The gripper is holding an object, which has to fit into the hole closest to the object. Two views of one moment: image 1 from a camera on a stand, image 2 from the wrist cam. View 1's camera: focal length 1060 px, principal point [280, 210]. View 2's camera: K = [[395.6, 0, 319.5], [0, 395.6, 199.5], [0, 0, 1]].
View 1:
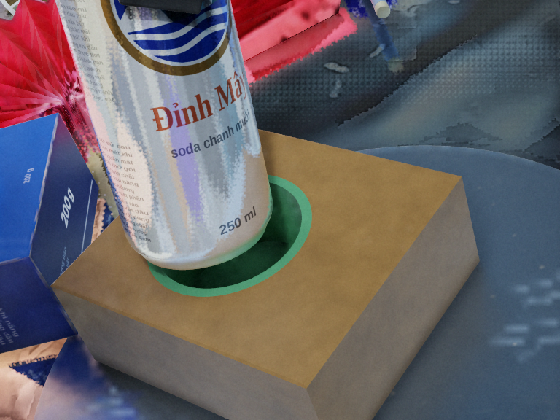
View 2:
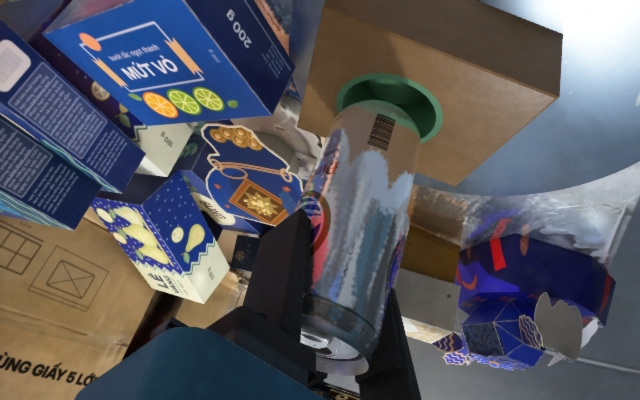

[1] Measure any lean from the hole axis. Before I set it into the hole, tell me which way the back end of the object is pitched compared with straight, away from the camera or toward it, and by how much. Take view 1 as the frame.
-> Away from the camera by 9°
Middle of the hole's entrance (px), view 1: [228, 231]

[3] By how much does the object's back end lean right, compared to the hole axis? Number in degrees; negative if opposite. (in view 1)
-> 8
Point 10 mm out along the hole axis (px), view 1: [220, 212]
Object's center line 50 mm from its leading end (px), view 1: [171, 108]
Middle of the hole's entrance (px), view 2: [387, 114]

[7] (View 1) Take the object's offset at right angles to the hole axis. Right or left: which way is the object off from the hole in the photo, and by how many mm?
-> Left, 8.4 mm
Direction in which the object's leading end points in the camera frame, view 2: [0.29, -0.74, 0.60]
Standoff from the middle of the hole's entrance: 7.4 mm
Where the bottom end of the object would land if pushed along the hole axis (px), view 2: [380, 122]
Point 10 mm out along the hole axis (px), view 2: [383, 127]
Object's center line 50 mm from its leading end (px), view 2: [357, 192]
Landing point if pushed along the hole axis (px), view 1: [209, 248]
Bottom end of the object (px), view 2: [377, 131]
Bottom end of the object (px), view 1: [203, 233]

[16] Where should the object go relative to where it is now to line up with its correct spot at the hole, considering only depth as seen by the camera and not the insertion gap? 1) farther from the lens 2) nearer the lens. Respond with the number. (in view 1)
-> 1

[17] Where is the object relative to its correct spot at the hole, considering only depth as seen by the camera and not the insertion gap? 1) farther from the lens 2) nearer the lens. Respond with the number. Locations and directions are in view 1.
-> 2

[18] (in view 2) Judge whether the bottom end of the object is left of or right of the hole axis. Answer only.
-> Left

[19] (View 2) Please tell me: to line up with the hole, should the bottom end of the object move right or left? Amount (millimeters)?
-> Right, 2.9 mm
